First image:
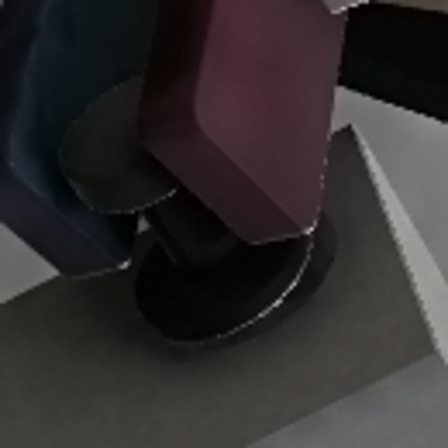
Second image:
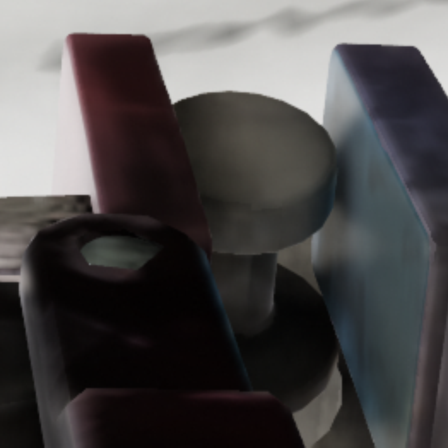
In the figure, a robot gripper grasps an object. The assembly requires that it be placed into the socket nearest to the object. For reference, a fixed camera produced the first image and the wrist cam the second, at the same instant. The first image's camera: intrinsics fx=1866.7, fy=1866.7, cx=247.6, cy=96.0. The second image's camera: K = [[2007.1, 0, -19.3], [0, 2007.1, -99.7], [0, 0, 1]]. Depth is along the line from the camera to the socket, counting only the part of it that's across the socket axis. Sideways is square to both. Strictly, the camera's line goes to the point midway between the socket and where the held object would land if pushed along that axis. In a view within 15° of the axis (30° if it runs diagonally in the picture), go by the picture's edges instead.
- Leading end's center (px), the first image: [229, 274]
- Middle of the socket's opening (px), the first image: [244, 273]
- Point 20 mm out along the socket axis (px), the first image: [154, 134]
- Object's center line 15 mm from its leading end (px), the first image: [160, 172]
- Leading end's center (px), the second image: [220, 348]
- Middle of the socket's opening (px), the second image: [215, 375]
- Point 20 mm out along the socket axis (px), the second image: [232, 194]
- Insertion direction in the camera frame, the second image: [-0.01, 0.86, 0.51]
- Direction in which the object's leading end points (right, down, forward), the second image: [-0.01, 0.86, 0.50]
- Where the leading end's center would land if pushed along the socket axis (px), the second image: [219, 362]
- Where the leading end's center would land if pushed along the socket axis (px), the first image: [236, 285]

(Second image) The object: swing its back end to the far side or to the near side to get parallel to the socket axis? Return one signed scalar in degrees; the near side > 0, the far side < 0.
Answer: 1

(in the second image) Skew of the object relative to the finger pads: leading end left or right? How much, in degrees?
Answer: 3 deg right

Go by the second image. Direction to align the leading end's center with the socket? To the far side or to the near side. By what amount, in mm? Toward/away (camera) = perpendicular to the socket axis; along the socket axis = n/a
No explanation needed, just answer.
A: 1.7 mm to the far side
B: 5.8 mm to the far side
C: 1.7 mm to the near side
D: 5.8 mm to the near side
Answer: C

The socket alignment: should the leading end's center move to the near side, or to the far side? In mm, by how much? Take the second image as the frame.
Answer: 1.7 mm to the near side

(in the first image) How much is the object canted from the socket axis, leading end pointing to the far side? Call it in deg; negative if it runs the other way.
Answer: 1
